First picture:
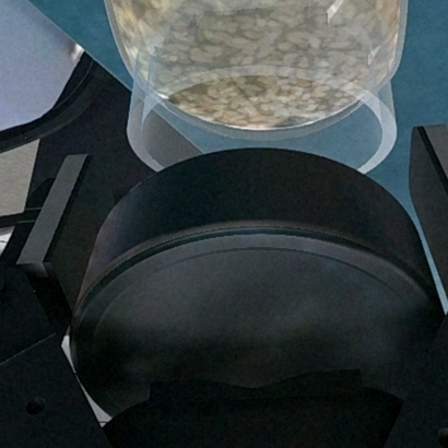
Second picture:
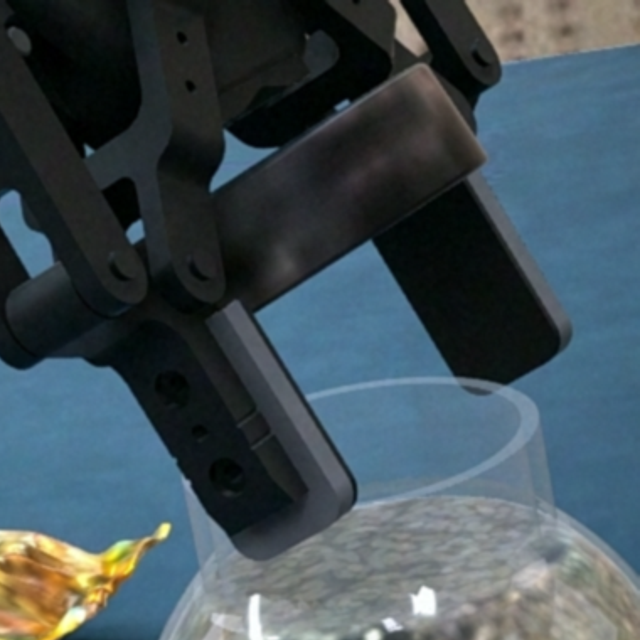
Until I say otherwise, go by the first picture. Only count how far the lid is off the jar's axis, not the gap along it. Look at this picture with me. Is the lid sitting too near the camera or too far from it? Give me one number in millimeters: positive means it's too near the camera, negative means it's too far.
+1 mm

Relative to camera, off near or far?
Near

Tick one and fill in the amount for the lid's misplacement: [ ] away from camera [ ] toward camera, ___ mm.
Toward camera, 1 mm

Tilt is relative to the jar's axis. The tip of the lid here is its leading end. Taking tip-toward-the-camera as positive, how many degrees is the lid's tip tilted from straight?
-27 degrees

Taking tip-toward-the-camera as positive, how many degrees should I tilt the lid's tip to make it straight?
27 degrees

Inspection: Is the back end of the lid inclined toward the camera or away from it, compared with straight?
The back end is inclined 27° toward the camera.
